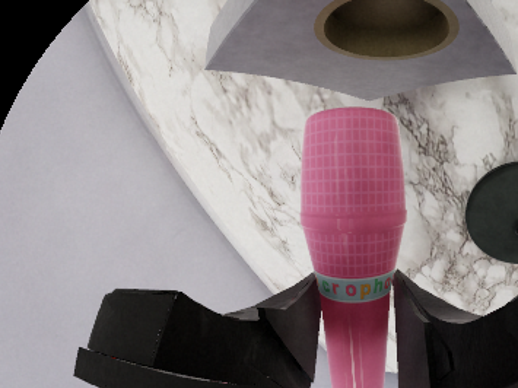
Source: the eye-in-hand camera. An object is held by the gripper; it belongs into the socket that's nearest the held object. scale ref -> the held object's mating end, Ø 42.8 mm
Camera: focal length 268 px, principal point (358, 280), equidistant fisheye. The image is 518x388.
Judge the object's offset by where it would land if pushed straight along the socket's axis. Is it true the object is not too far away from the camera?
No

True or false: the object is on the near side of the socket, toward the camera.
False

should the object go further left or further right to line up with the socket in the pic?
further right

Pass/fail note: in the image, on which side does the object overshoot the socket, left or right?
Left

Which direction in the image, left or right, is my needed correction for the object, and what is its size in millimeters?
Right, 14.8 mm

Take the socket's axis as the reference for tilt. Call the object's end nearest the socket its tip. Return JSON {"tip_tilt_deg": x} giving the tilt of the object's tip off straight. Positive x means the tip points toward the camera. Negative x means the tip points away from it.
{"tip_tilt_deg": 4}

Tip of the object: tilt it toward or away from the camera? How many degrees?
Away, 4°
